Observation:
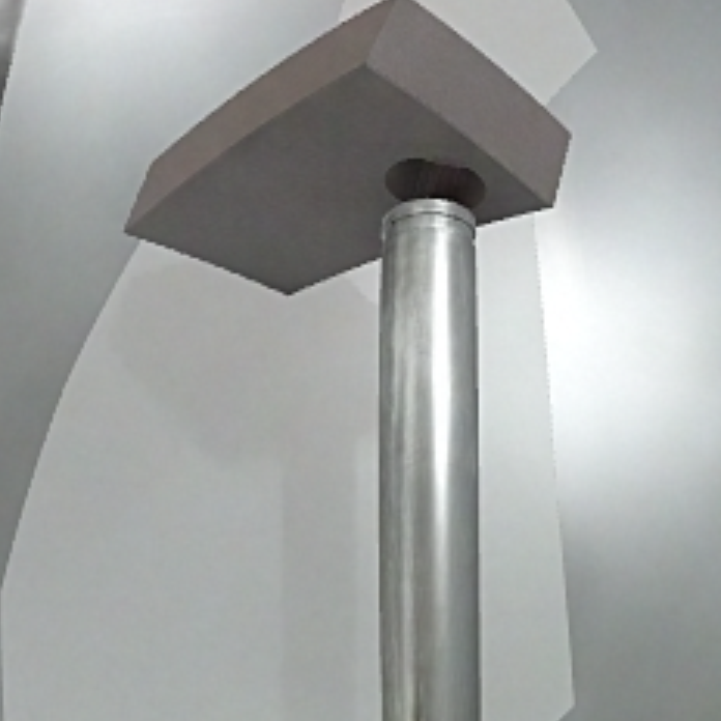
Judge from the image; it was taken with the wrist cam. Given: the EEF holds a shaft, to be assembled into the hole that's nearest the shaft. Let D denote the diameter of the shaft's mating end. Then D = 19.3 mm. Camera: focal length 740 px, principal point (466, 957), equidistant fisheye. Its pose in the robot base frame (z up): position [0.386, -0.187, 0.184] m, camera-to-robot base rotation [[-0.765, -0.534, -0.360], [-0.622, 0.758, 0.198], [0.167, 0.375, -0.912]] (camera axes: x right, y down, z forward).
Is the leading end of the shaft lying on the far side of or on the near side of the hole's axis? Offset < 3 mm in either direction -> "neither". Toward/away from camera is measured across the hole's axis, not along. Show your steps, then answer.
Leading end at (428, 220), hole at (435, 186)
Gap along the axis ≈ 9.5 mm
Pushed straight in, it lands at (438, 190)
Its miss has a component of 3.7 px to the far side
Scale that way ≈ 2.48 px/mm
Offset = 3.7 / 2.48 = 1.5 mm
Final answer: neither

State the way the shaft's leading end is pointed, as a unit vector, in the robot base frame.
[0.63, -0.77, -0.02]

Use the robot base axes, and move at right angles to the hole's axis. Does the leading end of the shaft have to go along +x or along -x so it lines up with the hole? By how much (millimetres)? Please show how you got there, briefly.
Move right ≈ -0.8 mm, along [-0.88, -0.47, -0.02]
Move to the far side ≈ -1.5 mm, along [0.02, 0.01, -1.00]
x: -0.8 × -0.88 + -1.5 × 0.02 = 0.7 mm
Final answer: 0.7 mm +x

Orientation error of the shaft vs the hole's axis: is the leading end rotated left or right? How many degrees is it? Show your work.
Leading end at (428, 220)
50 mm back along its center line: (428, 414)
If it were straight, that would be at (378, 410)
The difference has a component of 49.7 px right
At about 5.12 px/mm, that's 49.7 / 5.12 = 9.7 mm
Its tail end leans asin(9.7 / 50) = 11° that way, so its leading end points left
Final answer: 11 degrees left

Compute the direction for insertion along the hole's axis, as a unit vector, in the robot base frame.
[0.47, -0.88, 0.00]

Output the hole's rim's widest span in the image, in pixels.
103

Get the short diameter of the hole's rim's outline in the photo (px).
54

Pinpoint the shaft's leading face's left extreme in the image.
(382, 218)

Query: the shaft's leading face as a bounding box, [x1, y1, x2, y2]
[382, 196, 475, 242]

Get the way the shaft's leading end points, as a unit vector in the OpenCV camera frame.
[-0.01, -0.93, -0.36]

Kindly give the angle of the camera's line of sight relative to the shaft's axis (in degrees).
54
